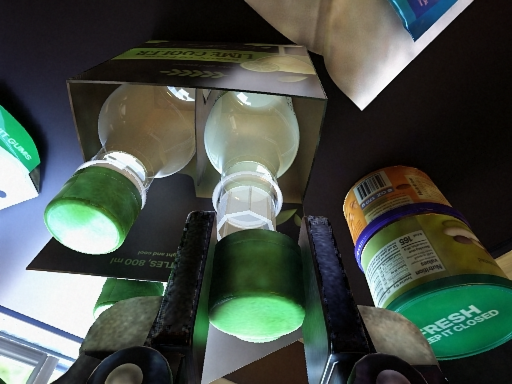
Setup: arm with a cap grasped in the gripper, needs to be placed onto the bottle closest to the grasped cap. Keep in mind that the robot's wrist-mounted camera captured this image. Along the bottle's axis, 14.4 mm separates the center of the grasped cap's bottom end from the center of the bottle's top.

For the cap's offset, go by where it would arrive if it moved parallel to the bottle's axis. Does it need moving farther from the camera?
Yes.
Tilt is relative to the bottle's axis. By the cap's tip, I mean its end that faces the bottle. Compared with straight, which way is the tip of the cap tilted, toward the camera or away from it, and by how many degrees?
Toward the camera, 6°
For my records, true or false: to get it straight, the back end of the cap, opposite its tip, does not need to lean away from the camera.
True
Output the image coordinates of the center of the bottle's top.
[245, 234]
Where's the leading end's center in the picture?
[257, 258]
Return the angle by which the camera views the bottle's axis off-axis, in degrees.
44 degrees
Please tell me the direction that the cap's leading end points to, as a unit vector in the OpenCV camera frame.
[0.02, -0.67, 0.74]
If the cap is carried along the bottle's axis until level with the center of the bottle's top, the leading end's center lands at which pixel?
[258, 223]
